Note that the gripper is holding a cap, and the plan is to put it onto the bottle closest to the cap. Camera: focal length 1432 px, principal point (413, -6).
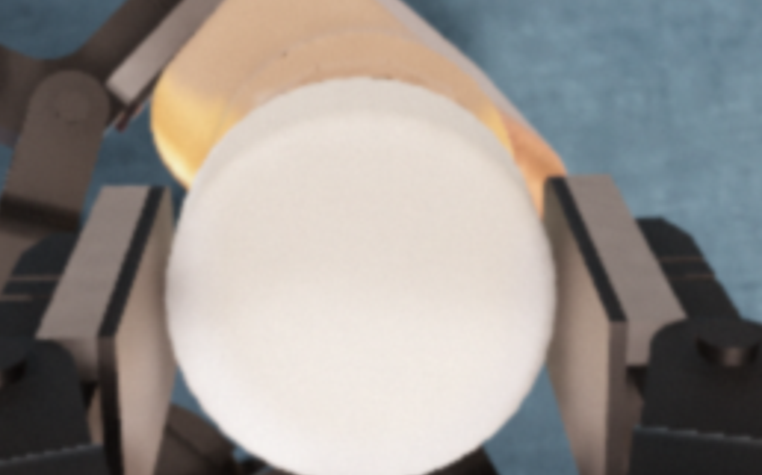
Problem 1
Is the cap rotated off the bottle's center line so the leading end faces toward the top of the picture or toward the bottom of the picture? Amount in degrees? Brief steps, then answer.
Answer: Leading end at (360, 252)
10 mm back along its center line: (361, 287)
If it were straight, that would be at (361, 273)
The difference has a component of 14.0 px toward the bottom of the picture
At about 9.39 px/mm, that's 14.0 / 9.39 = 1.5 mm
Its back end leans asin(1.5 / 10) = 9° that way, so its leading end points toward the top of the picture
Answer: 9 degrees up

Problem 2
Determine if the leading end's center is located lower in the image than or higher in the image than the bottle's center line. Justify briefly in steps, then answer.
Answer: Leading end at (360, 252), bottle at (364, 202)
Gap along the axis ≈ 19.7 mm
Pushed straight on, it lands at (359, 217)
Its miss has a component of 15.4 px toward the bottom of the picture
Scale that way ≈ 7.87 px/mm
Offset = 15.4 / 7.87 = 2.0 mm
Answer: lower
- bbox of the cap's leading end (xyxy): [177, 75, 539, 420]
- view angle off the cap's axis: 21 degrees
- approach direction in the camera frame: [-0.05, -0.04, 1.00]
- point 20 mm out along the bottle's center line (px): (366, 235)
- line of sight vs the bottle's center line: 11 degrees
